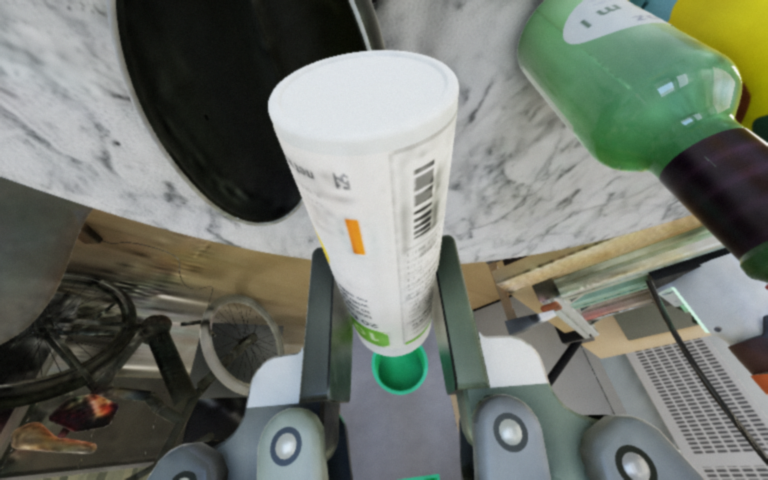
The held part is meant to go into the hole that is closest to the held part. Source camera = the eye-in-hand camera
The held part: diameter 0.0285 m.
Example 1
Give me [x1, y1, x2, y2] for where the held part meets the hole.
[230, 10, 690, 470]
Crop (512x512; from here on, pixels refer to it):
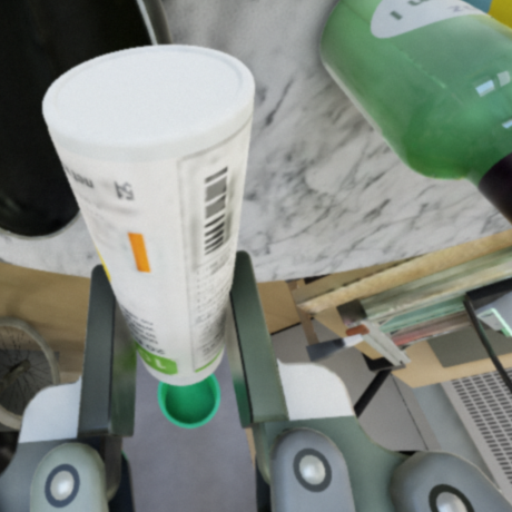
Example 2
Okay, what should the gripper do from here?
Swing the held part's back end 3.8 degrees toward the bottom of the picture, pivoting on its leading end. Then guide it straight in.
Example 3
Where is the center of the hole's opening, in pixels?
(188, 392)
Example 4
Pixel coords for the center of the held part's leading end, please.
(181, 341)
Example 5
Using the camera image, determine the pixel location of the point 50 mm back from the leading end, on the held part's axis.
(168, 243)
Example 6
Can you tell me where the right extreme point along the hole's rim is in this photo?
(216, 392)
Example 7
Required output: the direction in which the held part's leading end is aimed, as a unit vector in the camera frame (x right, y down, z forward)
[0.08, 0.62, 0.78]
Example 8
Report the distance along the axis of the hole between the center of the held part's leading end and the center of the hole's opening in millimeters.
Hard to tell when looking along the axis: roughly 77 to 97 mm. A side view would settle it.
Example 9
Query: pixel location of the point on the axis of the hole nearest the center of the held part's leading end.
(182, 340)
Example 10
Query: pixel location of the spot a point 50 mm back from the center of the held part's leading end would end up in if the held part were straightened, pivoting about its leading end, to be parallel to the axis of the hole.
(169, 256)
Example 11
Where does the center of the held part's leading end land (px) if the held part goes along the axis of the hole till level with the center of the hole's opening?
(188, 393)
